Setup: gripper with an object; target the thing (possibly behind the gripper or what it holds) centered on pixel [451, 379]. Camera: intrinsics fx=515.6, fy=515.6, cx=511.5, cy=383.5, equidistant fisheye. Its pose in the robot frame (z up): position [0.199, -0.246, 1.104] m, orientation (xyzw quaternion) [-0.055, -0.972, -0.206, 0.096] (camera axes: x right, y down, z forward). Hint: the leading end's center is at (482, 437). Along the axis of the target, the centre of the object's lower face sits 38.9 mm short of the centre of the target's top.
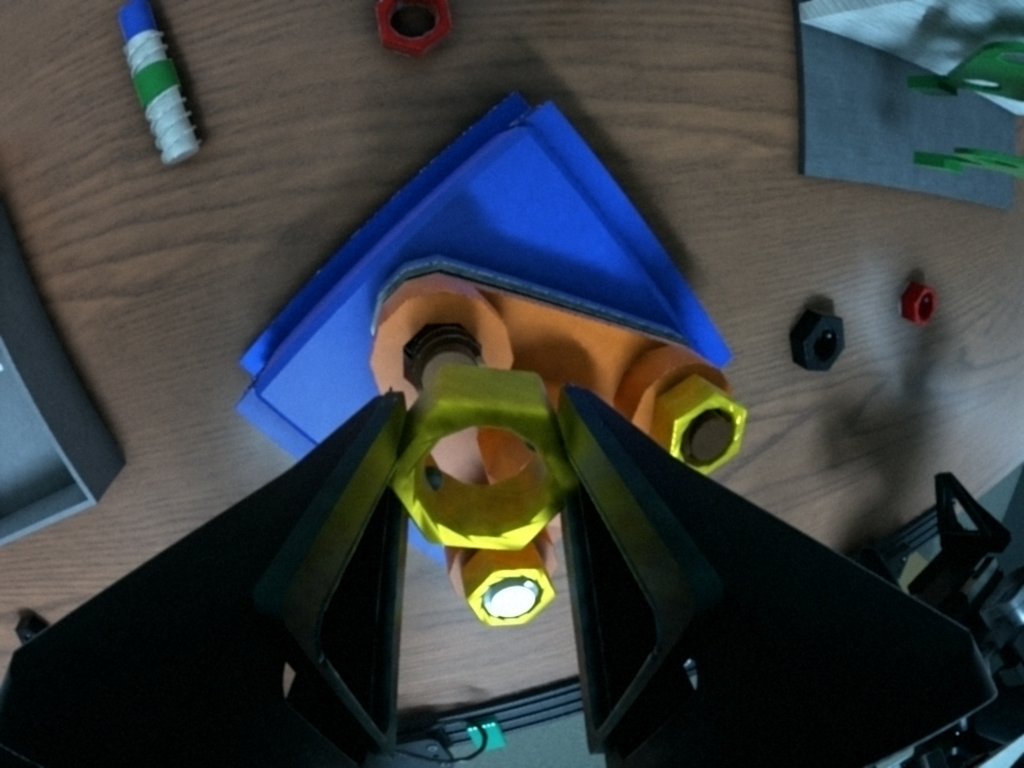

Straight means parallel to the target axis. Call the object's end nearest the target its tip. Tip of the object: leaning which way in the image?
Right

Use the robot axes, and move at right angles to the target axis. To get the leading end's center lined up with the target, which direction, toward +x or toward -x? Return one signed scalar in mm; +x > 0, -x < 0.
+2.5

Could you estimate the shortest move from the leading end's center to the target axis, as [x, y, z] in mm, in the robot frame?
[2.5, 3.7, 0.0]

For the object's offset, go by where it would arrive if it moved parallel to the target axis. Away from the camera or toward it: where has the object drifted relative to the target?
Toward it

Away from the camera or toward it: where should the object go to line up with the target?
Away from it

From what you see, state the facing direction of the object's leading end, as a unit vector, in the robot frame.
[-0.15, -0.01, -0.99]

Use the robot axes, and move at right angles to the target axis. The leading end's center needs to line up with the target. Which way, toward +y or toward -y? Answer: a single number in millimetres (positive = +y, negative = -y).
+3.7
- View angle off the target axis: 23 degrees
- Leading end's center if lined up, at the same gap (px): (471, 455)
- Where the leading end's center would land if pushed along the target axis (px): (458, 365)
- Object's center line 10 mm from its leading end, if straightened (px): (491, 464)
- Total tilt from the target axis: 9 degrees
